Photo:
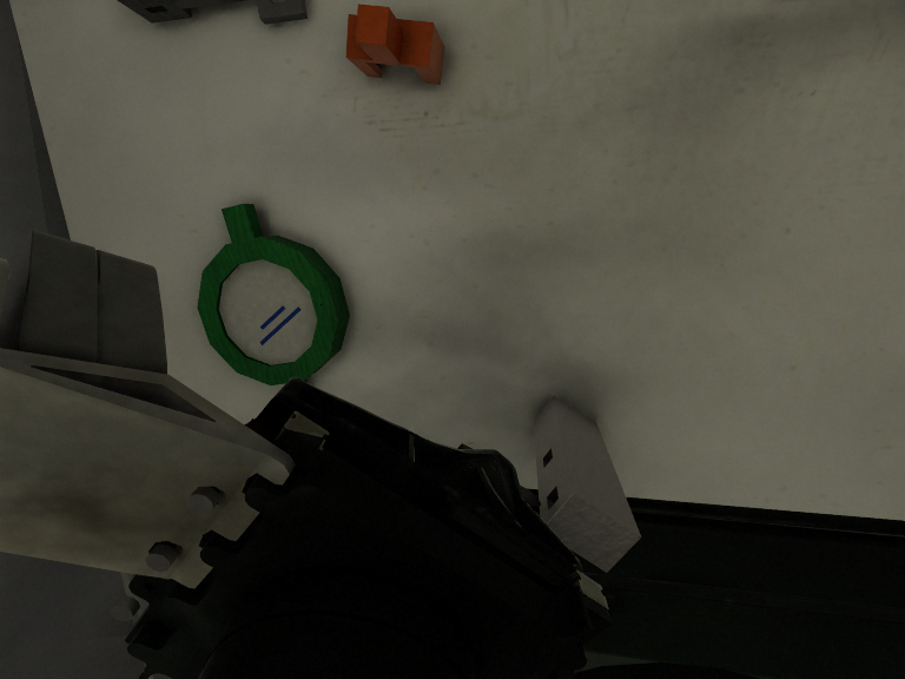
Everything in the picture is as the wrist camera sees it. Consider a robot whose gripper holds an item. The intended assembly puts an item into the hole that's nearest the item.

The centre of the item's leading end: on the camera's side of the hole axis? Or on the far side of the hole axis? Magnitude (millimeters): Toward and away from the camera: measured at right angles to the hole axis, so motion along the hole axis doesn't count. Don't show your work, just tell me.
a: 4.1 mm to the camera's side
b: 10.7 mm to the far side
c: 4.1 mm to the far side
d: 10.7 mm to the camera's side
c
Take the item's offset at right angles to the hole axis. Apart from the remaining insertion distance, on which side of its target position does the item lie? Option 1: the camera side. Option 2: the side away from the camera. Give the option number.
2
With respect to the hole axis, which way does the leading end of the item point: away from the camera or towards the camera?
away
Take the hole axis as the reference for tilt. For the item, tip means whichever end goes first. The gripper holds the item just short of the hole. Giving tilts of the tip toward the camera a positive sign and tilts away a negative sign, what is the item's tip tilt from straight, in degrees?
-22°
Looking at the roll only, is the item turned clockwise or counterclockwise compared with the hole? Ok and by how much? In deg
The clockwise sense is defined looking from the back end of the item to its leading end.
Unclear from this view: probably between 14° clockwise and 28° counterclockwise. I'd look again from closer, or from another side.
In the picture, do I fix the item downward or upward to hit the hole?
Fix it upward in the picture.
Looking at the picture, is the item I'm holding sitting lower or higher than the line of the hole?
lower
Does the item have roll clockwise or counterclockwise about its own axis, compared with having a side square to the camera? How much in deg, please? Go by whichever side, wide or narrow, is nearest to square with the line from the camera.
Can't tell exactly from this view: somewhere between 59° clockwise and 17° clockwise. A closer look or another angle would help.
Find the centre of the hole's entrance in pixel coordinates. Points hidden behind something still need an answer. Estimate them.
[552, 497]
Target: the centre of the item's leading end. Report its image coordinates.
[539, 502]
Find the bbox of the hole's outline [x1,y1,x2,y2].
[546, 485, 558, 510]
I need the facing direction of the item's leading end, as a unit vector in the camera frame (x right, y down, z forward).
[0.77, 0.49, 0.40]
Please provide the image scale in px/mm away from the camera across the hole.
0.8
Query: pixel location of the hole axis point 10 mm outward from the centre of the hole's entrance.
[535, 487]
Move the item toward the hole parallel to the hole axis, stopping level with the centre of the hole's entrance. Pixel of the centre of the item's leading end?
[544, 505]
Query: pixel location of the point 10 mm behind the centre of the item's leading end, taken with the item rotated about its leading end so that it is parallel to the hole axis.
[522, 491]
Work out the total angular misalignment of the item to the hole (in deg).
23°
